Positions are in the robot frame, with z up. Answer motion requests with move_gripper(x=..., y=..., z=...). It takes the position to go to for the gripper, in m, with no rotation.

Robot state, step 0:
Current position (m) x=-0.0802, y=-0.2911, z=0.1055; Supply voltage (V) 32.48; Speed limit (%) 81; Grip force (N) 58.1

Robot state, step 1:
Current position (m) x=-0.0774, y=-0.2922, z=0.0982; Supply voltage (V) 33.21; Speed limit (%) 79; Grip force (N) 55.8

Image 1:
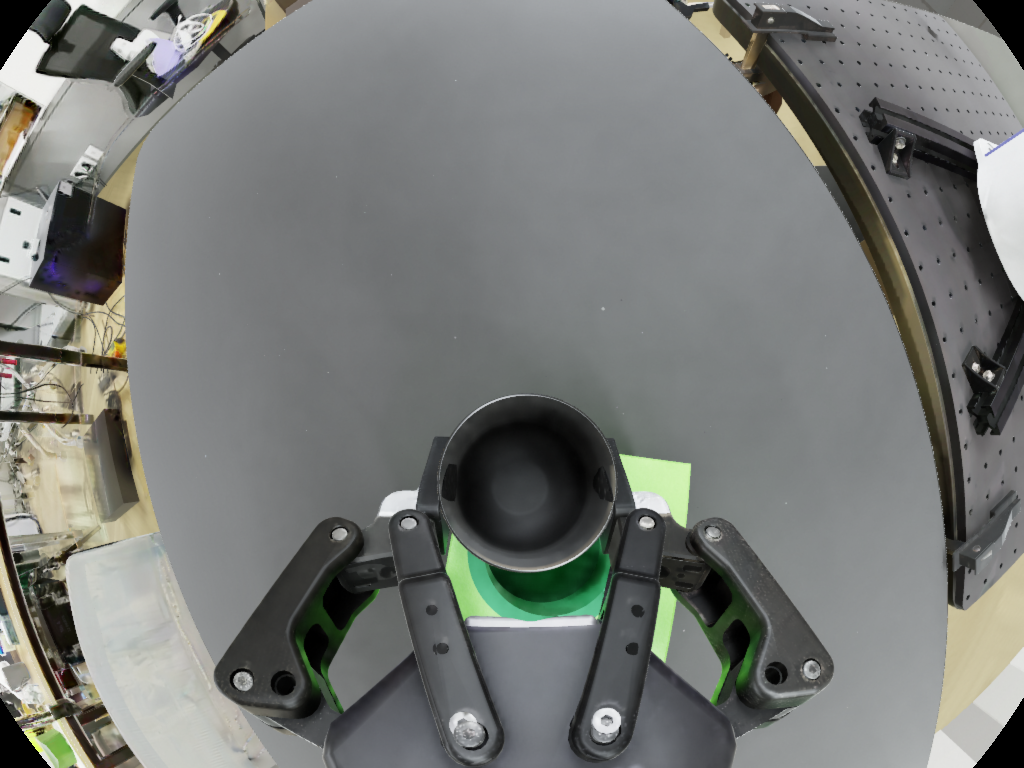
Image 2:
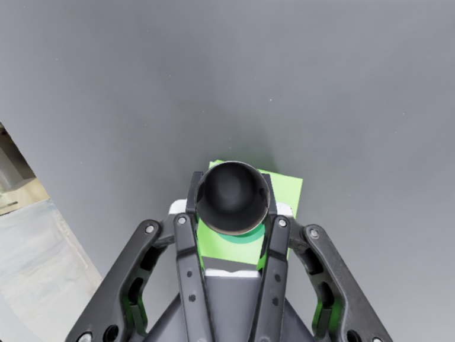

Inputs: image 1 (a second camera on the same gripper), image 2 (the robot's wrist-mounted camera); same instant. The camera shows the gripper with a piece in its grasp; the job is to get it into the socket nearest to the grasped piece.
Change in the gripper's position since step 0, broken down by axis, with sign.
x=0.0028, y=-0.0011, z=-0.0073
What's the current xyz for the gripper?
x=-0.0774, y=-0.2922, z=0.0982
